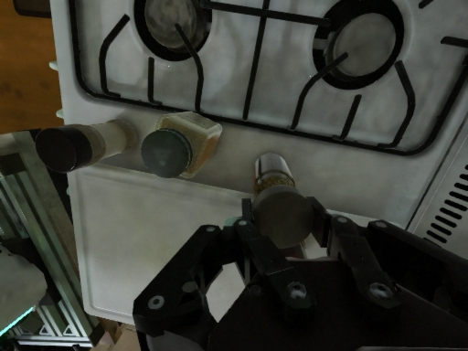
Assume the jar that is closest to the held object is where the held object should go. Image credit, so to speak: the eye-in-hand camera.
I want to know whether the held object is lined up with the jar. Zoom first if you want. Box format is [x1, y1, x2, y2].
[230, 120, 360, 250]
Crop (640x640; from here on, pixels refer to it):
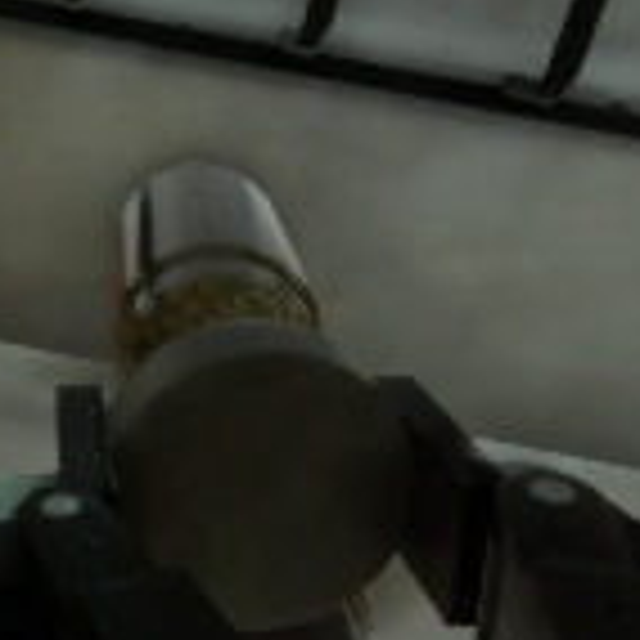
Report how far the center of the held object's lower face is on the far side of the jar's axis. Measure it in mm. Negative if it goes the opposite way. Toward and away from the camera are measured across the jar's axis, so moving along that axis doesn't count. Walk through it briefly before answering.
Leading end at (241, 455), jar at (219, 366)
Gap along the axis ≈ 44.0 mm
Pushed straight on, it lands at (220, 344)
Its miss has a component of 21.6 px closer to the camera
Scale that way ≈ 4.66 px/mm
Offset = 21.6 / 4.66 = 4.6 mm
Final answer: -4.6
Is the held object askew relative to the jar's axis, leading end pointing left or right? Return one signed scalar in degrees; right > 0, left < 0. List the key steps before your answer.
Leading end at (241, 455)
10 mm back along its center line: (256, 486)
If it were straight, that would be at (248, 489)
The difference has a component of 8.2 px right
At about 7.01 px/mm, that's 8.2 / 7.01 = 1.2 mm
Its tail end leans asin(1.2 / 10) = 7° that way, so its leading end points left
Final answer: -7
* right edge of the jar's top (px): (321, 349)
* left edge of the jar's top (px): (120, 382)
